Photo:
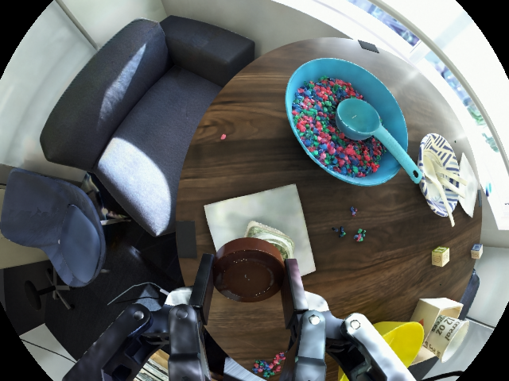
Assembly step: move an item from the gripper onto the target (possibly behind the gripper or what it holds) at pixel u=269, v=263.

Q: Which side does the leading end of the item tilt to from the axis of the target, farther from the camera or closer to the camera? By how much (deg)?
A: closer, 22.5°
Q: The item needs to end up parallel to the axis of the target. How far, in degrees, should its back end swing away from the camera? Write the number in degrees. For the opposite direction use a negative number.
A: -22.5
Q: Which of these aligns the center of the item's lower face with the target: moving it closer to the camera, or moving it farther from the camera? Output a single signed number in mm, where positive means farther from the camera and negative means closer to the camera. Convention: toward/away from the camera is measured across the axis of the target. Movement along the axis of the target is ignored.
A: 6.0
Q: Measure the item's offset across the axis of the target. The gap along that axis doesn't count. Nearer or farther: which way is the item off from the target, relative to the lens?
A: Nearer
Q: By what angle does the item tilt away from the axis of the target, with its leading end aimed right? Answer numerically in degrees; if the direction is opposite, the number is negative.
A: 4.5
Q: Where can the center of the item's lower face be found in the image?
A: [248, 266]
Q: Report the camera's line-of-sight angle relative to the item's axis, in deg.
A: 40.1°
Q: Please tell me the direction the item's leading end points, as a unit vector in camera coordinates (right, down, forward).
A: [-0.04, -0.30, 0.95]
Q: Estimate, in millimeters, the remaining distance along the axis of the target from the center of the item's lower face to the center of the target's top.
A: 15.7 mm
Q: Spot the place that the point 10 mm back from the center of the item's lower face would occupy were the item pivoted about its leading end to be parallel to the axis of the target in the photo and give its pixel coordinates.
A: [248, 271]
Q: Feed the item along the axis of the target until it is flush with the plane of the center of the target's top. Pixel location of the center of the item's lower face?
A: [248, 260]
